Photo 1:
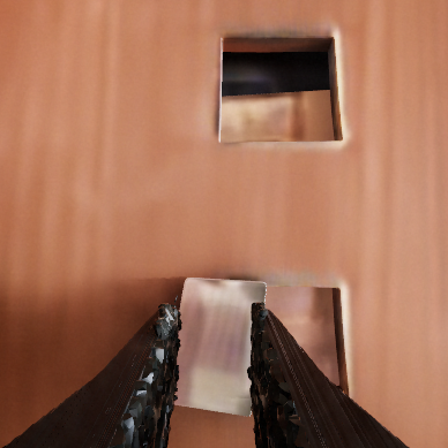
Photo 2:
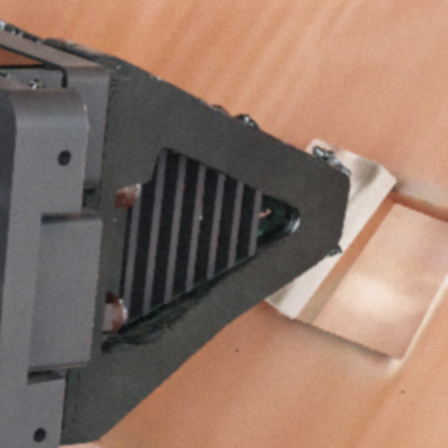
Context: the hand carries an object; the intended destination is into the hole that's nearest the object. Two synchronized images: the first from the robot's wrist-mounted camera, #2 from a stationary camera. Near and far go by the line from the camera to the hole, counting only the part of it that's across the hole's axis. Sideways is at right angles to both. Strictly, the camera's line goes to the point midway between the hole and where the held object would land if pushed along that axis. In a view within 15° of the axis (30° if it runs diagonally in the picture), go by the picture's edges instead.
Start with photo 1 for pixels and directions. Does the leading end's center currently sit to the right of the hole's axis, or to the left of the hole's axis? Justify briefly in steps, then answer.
Leading end at (215,338), hole at (279,340)
Gap along the axis ≈ 3.2 mm
Pushed straight in, it lands at (216,335)
Its miss has a component of 63.4 px to the left
Scale that way ≈ 3.62 px/mm
Offset = 63.4 / 3.62 = 17.5 mm
Answer: left

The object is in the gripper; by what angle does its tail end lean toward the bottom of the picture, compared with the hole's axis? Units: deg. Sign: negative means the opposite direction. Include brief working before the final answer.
Leading end at (215,338)
10 mm back along its center line: (215,347)
If it were straight, that would be at (214,348)
The difference has a component of 1.0 px toward the top of the picture
At about 4.17 px/mm, that's 1.0 / 4.17 = 0.2 mm
Its tail end leans asin(0.2 / 10) = 1° that way, so its leading end points toward the bottom of the picture
Answer: -1

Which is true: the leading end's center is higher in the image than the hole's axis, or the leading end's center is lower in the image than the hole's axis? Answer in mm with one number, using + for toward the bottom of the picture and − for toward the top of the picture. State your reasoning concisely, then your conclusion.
Leading end at (215,338), hole at (279,340)
Gap along the axis ≈ 3.2 mm
Pushed straight in, it lands at (216,335)
Its miss has a component of 4.6 px toward the top of the picture
Scale that way ≈ 3.67 px/mm
Offset = 4.6 / 3.67 = 1.3 mm
Answer: -1.3
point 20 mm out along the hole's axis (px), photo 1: (290,362)
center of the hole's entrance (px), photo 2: (378,265)
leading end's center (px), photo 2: (314,231)
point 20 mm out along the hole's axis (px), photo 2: (314,215)
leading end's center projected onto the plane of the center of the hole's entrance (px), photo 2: (324,239)
